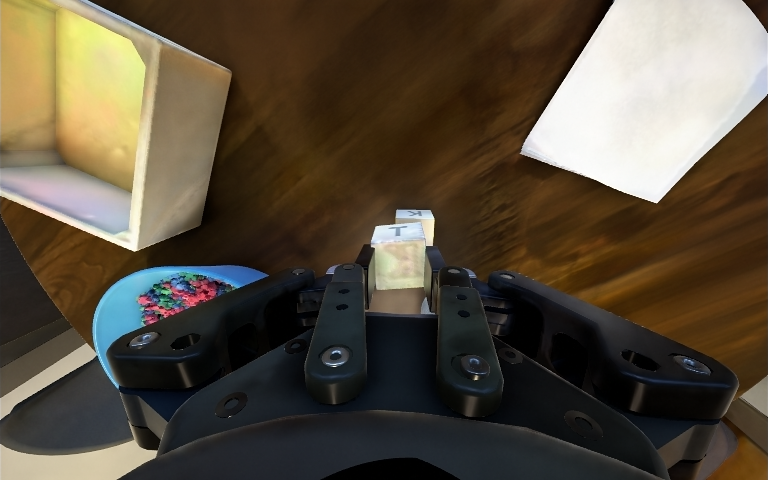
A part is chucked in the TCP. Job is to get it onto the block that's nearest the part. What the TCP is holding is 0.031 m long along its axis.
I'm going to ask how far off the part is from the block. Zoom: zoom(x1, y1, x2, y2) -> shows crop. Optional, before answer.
zoom(320, 180, 440, 300)
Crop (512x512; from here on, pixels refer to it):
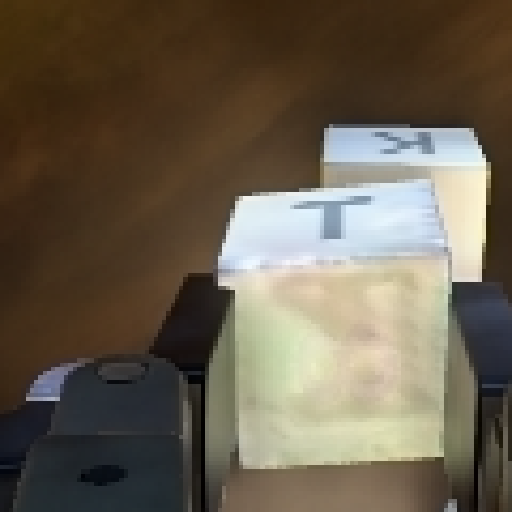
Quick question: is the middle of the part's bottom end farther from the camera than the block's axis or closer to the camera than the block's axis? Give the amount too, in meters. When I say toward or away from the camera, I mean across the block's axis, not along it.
Closer, 0.0042 m
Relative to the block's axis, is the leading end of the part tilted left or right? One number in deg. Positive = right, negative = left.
0
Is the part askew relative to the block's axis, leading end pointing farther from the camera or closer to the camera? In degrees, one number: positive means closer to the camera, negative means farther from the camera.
0
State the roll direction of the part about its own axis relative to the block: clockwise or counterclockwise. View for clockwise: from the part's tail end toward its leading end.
Counterclockwise
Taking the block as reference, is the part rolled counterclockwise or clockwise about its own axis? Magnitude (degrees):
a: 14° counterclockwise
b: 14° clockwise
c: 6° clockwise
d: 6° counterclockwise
d
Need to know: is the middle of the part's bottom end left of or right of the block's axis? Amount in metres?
Left, 0.0105 m
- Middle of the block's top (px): (402, 242)
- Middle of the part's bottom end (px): (341, 278)
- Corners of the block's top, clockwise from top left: (320, 161), (491, 163), (480, 320), (318, 316)
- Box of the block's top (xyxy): [318, 161, 491, 320]
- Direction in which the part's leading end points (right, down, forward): [0.06, -0.34, 0.94]
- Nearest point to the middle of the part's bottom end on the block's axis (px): (410, 298)
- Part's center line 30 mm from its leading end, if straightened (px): (339, 359)
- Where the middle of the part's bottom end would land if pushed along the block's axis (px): (341, 224)
